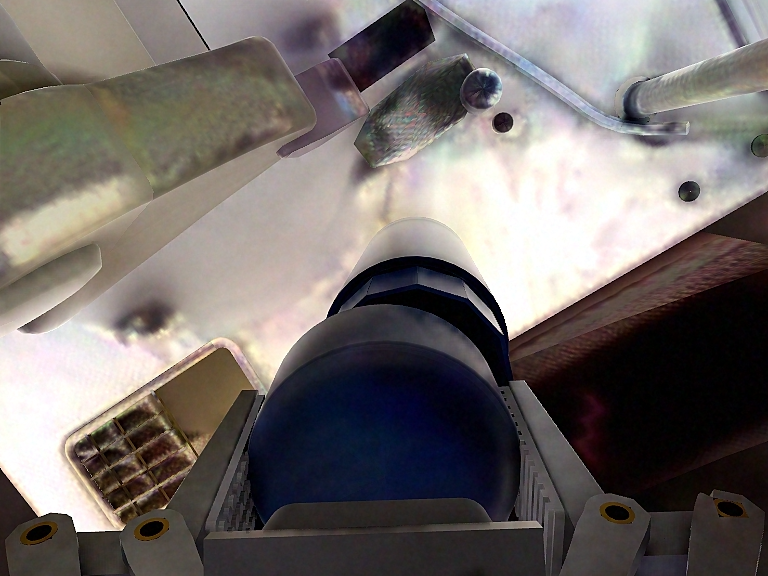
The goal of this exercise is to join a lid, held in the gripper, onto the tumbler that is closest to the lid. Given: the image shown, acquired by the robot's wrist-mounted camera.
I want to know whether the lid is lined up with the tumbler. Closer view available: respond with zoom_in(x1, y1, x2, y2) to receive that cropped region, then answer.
zoom_in(160, 166, 570, 576)
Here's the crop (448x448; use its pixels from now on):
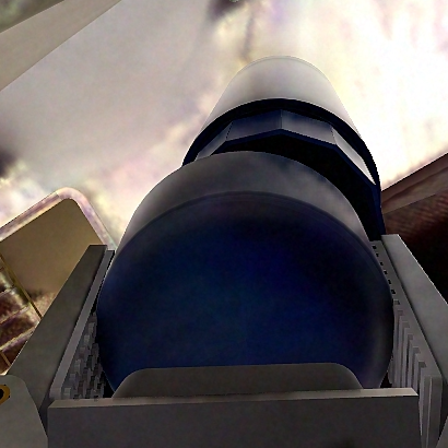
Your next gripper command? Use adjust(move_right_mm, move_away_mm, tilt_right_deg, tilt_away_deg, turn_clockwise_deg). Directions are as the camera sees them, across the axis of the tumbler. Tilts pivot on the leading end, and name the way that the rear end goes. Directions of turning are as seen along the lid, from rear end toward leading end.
adjust(8.1, -7.5, -3, -2, 0)
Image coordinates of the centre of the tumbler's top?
(277, 234)
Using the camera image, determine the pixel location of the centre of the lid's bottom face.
(245, 269)
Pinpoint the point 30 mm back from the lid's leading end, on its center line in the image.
(245, 330)
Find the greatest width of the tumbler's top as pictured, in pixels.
216 px
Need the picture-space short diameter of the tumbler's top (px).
201 px
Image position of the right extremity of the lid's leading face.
(368, 277)
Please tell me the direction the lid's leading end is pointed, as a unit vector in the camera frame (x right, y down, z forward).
[0.00, -0.24, 0.97]
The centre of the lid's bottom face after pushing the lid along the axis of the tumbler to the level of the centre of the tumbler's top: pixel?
(246, 257)
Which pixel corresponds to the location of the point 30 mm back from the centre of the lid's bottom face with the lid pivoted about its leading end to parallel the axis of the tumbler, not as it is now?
(237, 325)
